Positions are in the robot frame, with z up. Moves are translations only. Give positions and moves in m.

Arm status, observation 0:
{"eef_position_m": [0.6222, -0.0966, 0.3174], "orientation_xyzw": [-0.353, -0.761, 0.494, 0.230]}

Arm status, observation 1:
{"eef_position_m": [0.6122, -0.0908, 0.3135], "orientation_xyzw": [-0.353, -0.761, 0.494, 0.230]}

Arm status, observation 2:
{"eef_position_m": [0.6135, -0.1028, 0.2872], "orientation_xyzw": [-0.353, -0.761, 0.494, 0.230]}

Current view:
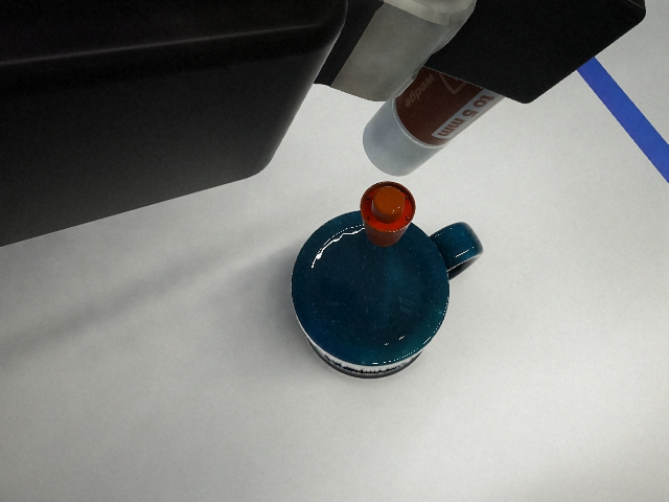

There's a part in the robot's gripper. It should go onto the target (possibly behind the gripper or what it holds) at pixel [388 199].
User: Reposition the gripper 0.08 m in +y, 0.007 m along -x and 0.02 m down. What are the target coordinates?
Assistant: [0.6065, -0.0228, 0.2672]

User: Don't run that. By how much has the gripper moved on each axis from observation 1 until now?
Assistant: [0.0013, -0.0120, -0.0263]

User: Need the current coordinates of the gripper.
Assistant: [0.6135, -0.1028, 0.2872]
